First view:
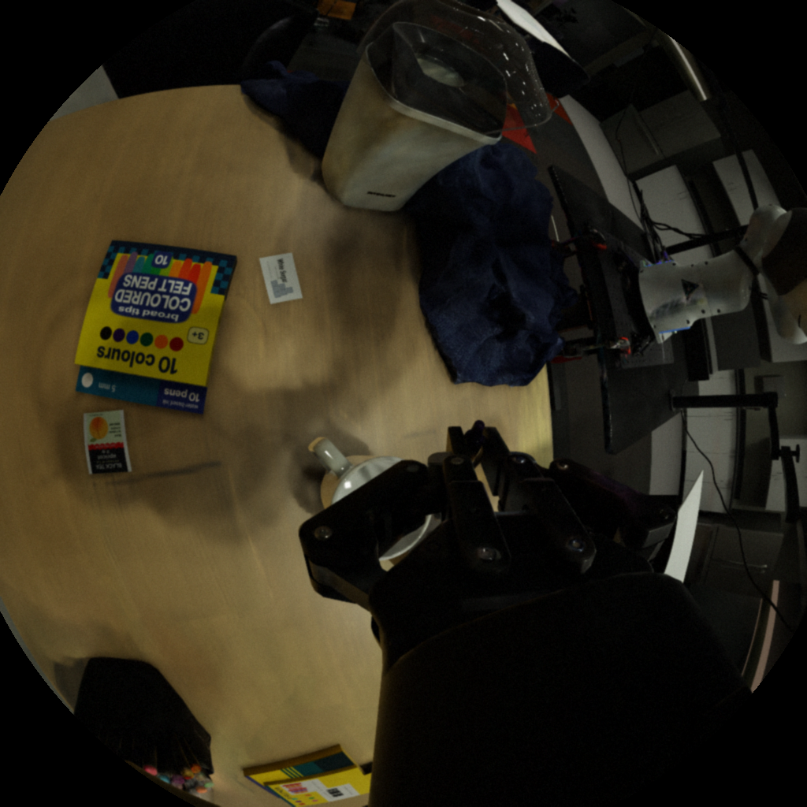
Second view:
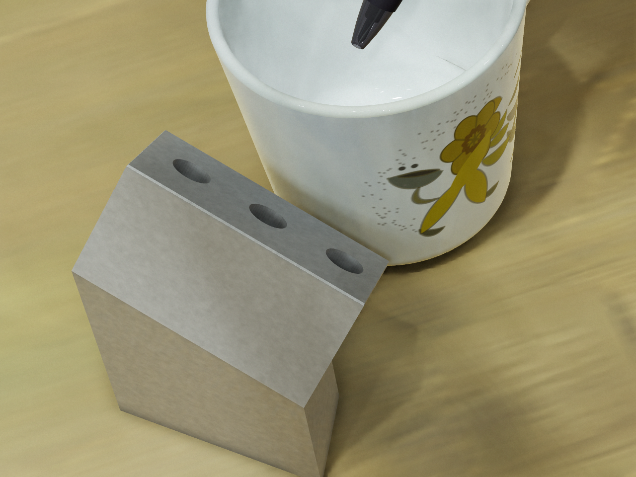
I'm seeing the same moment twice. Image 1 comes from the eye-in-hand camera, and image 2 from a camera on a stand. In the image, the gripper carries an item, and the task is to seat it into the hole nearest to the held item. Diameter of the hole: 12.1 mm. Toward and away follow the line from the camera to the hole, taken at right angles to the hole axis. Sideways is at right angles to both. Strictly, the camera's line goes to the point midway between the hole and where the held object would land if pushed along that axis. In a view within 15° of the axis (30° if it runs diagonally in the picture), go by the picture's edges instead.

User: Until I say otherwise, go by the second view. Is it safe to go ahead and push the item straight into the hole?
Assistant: Not yet. Shift the item 1 mm to the right and 3 mm nearer to the camera. Then push it straight in.
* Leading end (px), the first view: (436, 519)
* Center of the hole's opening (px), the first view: (432, 536)
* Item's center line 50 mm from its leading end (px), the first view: (447, 497)
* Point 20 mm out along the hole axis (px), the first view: (435, 530)
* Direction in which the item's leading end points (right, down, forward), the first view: [-0.06, 0.63, 0.78]
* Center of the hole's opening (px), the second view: (268, 216)
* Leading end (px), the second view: (357, 46)
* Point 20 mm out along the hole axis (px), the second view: (300, 158)
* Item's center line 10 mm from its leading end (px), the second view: (373, 15)
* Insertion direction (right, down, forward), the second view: [-0.46, 0.81, 0.36]
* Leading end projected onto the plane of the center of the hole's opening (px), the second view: (266, 209)
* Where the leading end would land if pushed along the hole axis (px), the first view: (428, 536)

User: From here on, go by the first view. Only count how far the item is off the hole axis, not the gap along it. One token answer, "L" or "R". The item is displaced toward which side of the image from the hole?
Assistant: L

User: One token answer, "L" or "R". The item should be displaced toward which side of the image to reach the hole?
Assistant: R
